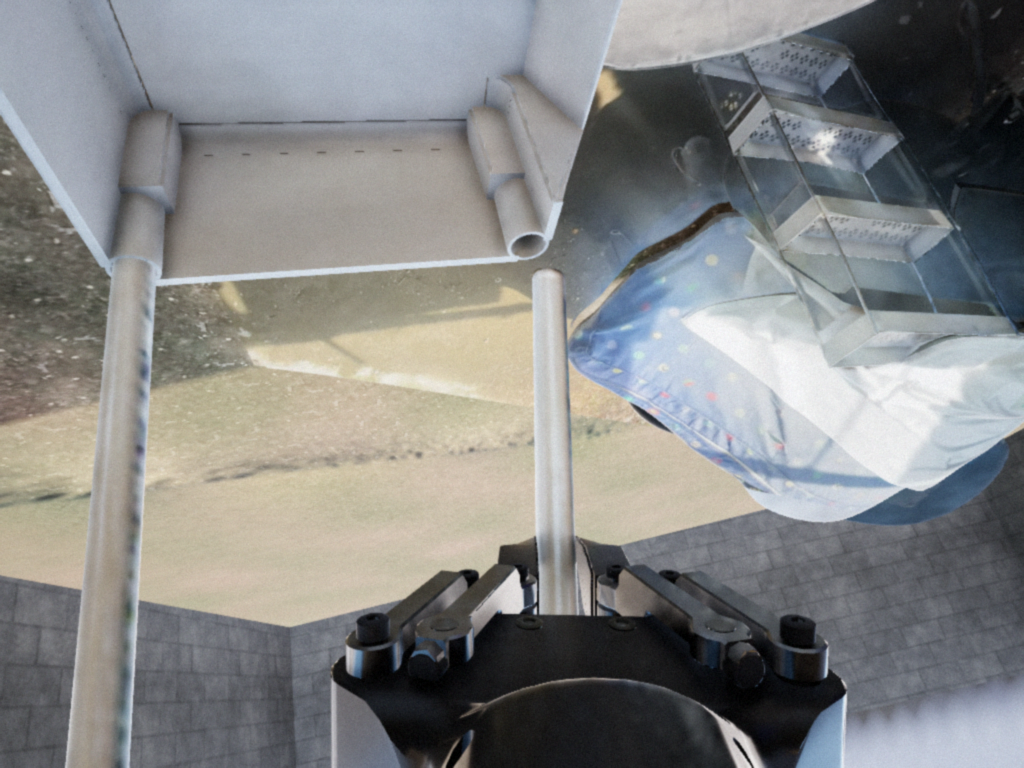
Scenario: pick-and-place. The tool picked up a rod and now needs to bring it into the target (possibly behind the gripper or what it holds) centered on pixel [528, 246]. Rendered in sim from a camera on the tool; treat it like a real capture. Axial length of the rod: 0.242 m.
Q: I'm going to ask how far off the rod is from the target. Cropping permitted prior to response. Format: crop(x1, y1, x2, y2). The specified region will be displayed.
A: crop(430, 200, 650, 420)
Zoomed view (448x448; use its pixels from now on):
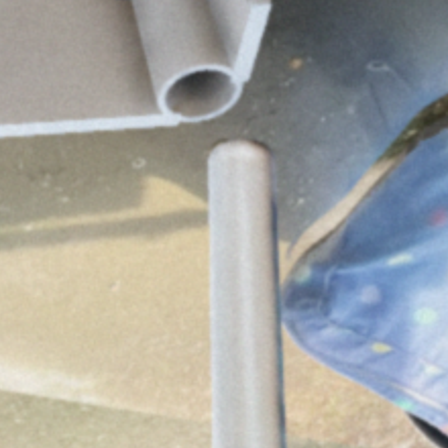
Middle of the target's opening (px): [200, 94]
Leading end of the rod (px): [241, 158]
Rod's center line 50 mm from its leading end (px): [247, 367]
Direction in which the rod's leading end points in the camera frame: [0.00, -0.90, 0.43]
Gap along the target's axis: 9.4 mm
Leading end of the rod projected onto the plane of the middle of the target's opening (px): [232, 123]
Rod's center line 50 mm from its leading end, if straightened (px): [298, 361]
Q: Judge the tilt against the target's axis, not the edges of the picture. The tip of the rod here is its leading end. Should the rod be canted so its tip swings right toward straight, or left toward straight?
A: Left
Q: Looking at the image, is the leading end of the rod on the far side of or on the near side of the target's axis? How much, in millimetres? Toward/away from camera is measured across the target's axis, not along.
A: Far side, 13.1 mm
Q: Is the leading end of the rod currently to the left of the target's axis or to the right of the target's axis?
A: Right
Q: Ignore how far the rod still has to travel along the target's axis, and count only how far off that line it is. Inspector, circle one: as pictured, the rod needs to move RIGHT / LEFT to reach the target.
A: Left
